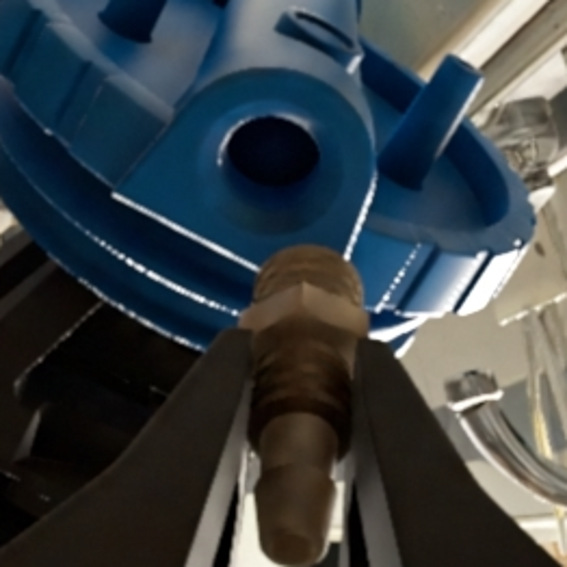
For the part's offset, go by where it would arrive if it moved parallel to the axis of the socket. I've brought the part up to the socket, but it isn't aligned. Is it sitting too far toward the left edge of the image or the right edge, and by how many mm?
The right edge, 6 mm

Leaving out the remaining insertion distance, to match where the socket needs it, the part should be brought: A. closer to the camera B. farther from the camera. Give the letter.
A

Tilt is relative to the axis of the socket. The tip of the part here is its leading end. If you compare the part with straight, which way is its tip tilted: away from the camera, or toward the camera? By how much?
Toward the camera, 4 degrees
